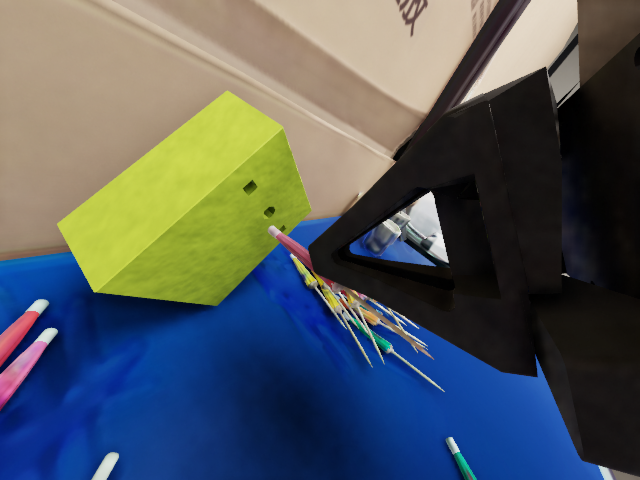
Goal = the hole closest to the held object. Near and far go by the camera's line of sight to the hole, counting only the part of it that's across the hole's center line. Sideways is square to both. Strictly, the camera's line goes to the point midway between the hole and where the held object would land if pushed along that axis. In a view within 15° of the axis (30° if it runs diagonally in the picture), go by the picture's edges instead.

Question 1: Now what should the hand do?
Tilt the held object's rear end 3.2 deg down in the image and 3.3 deg away from the camera, pivoting on its leading end. Move the held object 7 mm up in the image and 4 mm away from the camera. Then guide it straight in.

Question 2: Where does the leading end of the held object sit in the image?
(269, 228)

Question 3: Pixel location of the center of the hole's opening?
(269, 212)

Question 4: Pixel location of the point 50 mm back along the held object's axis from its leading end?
(335, 281)

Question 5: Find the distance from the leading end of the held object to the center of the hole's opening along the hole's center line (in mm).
10 mm

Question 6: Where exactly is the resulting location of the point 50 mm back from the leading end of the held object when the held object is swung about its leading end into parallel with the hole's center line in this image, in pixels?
(332, 286)

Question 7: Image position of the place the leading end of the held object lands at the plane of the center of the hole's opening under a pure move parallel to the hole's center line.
(258, 218)

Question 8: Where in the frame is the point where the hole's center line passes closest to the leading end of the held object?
(279, 222)
